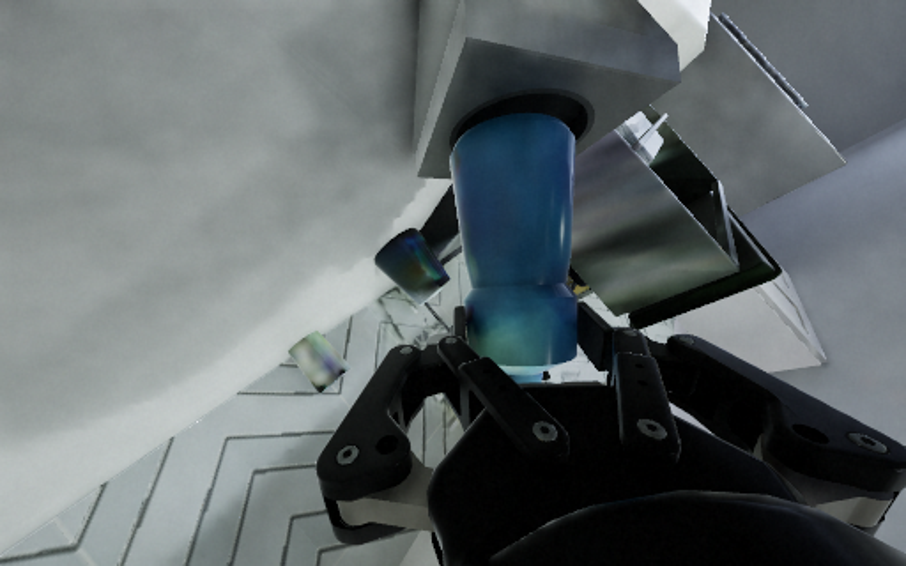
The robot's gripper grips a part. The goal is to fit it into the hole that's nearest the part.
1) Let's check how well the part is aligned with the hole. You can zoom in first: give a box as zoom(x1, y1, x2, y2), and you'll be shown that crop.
zoom(310, 0, 810, 500)
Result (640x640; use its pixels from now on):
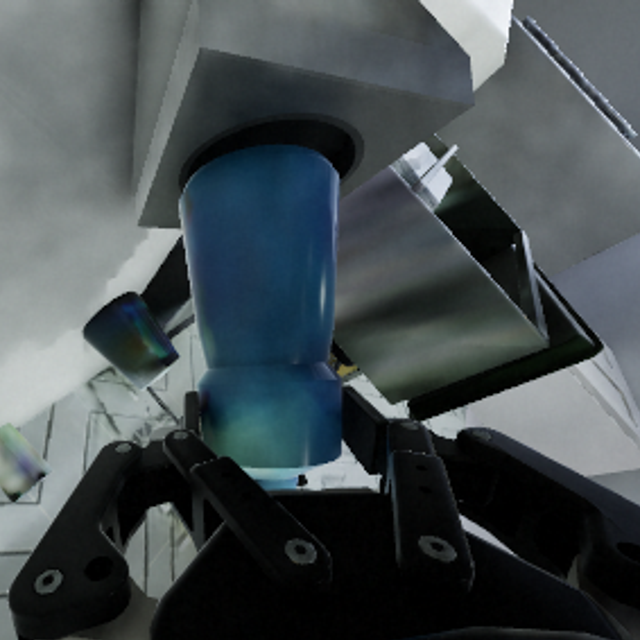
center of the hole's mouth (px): [266, 177]
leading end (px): [255, 189]
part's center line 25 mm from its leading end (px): [258, 242]
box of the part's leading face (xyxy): [183, 143, 333, 220]
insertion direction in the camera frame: [-0.06, -1.00, 0.04]
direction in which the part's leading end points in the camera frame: [-0.05, -1.00, 0.03]
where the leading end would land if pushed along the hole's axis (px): [255, 185]
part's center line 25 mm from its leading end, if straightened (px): [258, 242]
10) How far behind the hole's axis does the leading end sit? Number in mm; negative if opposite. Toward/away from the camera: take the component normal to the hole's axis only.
+5
